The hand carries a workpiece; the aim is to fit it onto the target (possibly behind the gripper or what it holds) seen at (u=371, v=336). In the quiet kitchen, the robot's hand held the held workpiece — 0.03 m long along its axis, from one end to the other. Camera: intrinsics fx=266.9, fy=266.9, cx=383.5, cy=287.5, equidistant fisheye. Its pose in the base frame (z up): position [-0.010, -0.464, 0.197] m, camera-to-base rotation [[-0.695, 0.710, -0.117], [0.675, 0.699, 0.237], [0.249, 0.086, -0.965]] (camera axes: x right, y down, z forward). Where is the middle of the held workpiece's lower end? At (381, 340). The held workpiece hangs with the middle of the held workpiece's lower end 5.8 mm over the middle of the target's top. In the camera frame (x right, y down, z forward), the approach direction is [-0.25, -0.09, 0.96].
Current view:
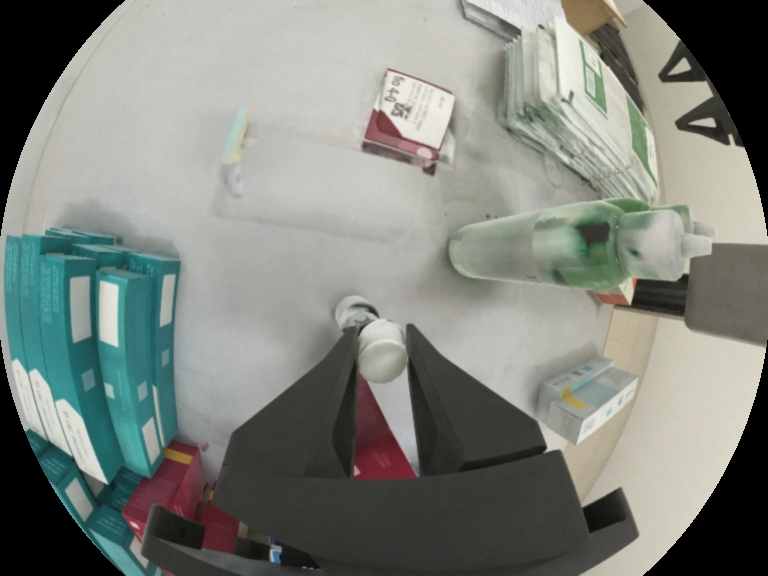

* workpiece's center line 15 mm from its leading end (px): (382, 350)
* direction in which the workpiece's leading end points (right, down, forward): [-0.03, -0.11, 0.99]
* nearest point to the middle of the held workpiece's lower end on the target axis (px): (373, 339)
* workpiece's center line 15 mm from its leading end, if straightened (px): (389, 349)
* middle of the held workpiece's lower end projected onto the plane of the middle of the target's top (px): (378, 336)

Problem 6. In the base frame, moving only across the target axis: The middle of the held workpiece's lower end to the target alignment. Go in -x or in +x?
+x

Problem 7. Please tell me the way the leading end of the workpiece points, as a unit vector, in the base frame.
[-0.17, 0.14, -0.98]

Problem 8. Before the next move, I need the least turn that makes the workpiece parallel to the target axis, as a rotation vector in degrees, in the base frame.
[-8, -10, 0]

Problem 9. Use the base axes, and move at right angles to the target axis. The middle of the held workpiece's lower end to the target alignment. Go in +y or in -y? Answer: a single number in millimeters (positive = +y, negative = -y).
-2.8

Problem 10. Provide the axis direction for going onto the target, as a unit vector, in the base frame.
[0.00, 0.00, -1.00]

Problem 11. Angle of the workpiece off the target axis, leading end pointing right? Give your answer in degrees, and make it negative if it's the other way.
12
